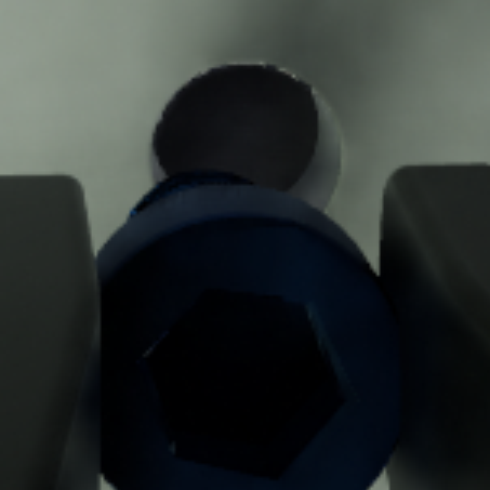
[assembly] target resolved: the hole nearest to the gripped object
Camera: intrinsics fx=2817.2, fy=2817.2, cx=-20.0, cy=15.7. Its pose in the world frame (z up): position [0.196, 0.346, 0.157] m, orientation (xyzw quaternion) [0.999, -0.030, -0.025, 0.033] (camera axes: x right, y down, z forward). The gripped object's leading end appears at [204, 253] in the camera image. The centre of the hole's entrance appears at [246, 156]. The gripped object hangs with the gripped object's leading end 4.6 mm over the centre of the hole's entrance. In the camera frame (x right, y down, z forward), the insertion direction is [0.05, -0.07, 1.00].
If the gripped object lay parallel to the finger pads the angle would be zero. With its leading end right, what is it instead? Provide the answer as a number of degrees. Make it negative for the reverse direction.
+2.2
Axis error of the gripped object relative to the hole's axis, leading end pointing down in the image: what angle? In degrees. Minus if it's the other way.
-1.1
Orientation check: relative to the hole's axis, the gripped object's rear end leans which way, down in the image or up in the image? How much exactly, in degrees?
1.1 deg down
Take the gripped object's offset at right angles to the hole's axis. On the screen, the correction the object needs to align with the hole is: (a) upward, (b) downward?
(a) upward
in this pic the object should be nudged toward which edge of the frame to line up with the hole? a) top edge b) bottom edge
a
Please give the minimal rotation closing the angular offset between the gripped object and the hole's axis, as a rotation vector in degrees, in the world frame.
[-1, -1, 0]
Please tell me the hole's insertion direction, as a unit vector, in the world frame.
[0.00, 0.00, -1.00]
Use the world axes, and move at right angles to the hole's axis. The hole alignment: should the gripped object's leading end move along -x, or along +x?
+x
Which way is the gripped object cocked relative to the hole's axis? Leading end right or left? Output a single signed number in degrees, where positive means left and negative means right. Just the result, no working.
+1.0
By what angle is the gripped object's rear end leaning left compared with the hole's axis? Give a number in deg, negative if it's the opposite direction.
-1.0
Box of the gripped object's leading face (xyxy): [118, 168, 290, 337]
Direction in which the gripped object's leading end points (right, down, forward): [0.03, -0.09, 1.00]
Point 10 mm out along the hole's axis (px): [256, 182]
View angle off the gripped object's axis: 10.1 deg
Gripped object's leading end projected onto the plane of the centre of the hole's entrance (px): [201, 239]
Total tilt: 1.5 deg
